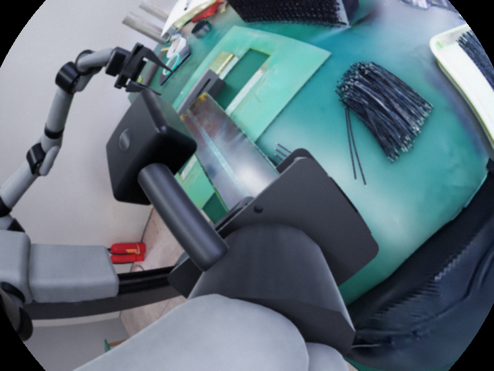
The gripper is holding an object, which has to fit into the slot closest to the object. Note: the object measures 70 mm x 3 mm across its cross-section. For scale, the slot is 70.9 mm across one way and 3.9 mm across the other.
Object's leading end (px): (191,105)
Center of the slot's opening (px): (197,95)
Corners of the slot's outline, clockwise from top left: (209,78), (211,79), (186,113), (185,112)
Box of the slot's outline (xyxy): [185, 78, 211, 113]
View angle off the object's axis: 30.9 degrees
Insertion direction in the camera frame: [-0.32, -0.57, 0.76]
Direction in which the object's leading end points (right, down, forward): [-0.50, -0.71, 0.49]
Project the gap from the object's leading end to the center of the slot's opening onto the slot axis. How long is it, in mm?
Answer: Unclear when looking along the axis: probably 0 to 16 mm. A look from the side would help.
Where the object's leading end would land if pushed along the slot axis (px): (191,105)
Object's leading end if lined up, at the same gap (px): (197,95)
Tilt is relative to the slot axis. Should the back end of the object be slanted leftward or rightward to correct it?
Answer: It should be slanted leftward.
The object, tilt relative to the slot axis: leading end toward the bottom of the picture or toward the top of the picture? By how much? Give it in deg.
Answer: Up, 15.9 degrees
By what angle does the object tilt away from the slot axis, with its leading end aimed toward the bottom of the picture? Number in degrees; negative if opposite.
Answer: -15.9
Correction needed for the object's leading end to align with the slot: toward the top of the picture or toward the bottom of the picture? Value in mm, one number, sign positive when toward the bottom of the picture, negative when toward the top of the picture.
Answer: -16.4
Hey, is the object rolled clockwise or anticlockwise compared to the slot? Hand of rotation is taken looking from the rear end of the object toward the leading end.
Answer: Clockwise
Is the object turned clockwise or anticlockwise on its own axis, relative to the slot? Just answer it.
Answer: Clockwise
